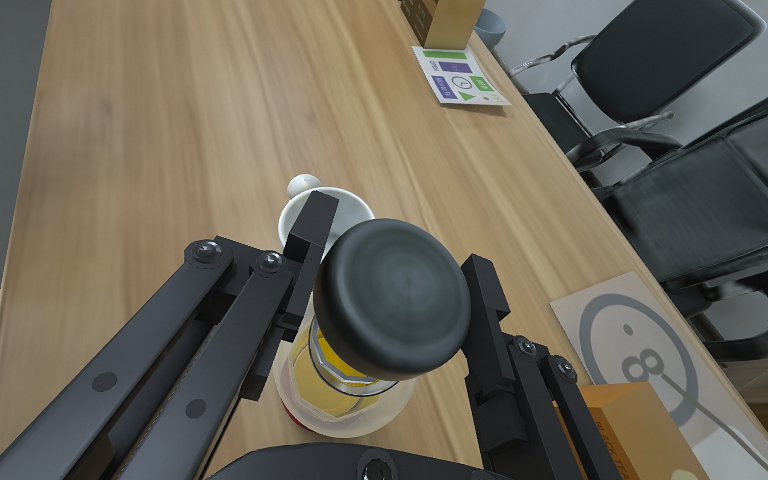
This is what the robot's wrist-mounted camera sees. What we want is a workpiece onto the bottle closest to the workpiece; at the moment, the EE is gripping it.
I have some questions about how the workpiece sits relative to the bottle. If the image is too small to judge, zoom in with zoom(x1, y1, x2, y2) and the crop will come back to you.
zoom(260, 140, 530, 410)
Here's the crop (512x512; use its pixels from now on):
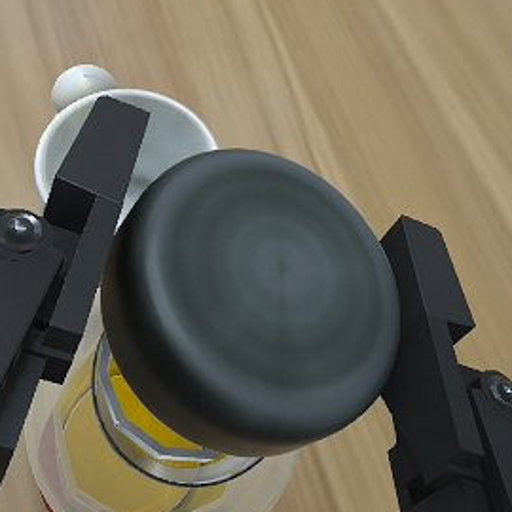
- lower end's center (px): (240, 303)
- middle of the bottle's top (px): (197, 354)
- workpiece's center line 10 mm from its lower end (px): (272, 276)
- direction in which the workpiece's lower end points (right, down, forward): [-0.42, 0.51, 0.75]
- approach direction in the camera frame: [-0.21, 0.46, 0.86]
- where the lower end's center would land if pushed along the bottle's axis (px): (208, 346)
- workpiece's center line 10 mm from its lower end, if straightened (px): (256, 281)

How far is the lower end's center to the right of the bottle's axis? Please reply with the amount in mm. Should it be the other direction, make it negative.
2.0

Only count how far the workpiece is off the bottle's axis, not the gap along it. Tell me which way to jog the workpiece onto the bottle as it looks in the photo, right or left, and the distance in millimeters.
Left, 2.0 millimeters

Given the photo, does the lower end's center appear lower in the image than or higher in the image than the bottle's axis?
higher

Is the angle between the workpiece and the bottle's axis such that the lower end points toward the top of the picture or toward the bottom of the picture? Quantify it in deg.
down, 5 degrees

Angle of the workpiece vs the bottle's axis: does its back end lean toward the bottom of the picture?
no

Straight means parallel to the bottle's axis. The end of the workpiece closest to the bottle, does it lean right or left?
It leans left.
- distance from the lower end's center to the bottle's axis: 2.5 mm
